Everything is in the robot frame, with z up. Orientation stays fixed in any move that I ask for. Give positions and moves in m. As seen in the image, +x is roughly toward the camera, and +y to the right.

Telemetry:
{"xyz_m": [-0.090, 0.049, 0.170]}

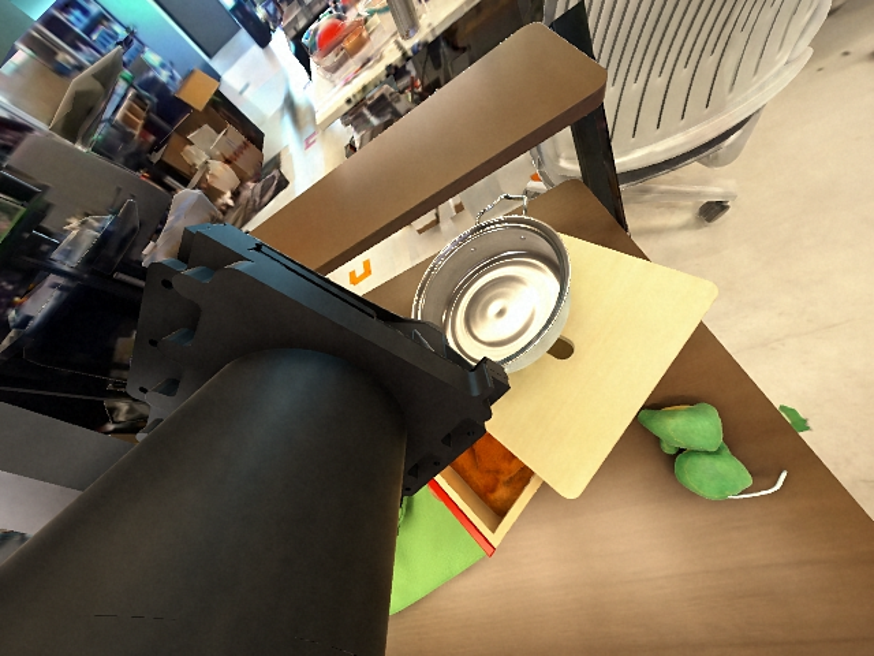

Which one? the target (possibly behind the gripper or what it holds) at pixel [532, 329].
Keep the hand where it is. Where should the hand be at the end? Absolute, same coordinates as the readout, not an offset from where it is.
[-0.090, 0.049, 0.170]

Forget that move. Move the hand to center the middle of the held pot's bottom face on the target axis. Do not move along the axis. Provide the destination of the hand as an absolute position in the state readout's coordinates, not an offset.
[-0.081, 0.066, 0.170]
